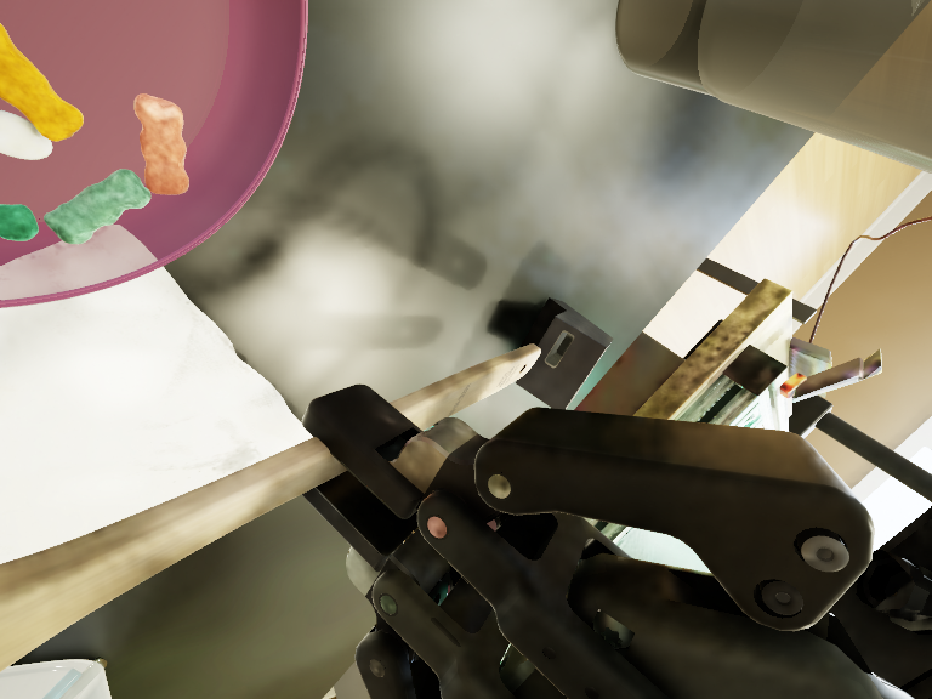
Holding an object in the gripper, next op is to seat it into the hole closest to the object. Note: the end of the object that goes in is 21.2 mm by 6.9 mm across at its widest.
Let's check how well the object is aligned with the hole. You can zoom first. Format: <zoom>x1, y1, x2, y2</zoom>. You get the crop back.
<zoom>440, 280, 600, 440</zoom>
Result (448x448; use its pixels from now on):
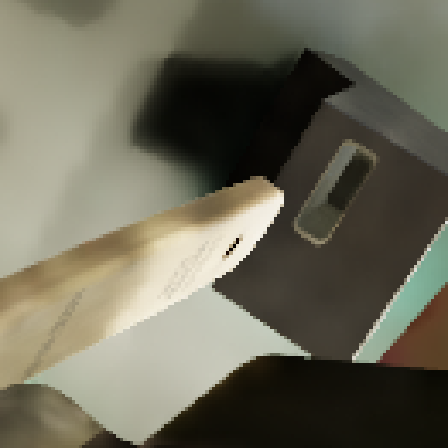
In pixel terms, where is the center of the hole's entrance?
[334, 193]
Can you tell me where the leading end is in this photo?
[255, 217]
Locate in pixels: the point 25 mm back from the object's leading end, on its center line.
[210, 240]
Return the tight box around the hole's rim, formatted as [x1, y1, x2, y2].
[293, 141, 376, 243]
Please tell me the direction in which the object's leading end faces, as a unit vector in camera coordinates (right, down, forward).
[0.47, -0.16, 0.87]
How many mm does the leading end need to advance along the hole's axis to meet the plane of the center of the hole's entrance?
Can't tell exactly at this size: roughly 8 to 35 mm. A closer look would help.
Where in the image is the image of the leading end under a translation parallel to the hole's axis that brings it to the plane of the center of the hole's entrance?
[282, 199]
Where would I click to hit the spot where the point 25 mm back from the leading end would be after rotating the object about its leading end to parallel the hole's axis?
[218, 242]
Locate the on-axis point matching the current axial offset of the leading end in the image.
[311, 211]
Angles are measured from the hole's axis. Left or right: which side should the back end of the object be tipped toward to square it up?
Right
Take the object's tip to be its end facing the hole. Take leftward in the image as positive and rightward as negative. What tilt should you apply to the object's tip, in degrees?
3.9°
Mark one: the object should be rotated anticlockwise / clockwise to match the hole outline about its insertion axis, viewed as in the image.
anticlockwise
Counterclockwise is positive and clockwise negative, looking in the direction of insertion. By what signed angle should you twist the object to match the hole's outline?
+3.3°
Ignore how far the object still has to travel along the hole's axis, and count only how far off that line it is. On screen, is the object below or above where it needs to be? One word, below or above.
below
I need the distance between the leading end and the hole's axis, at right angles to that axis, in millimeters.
12 mm
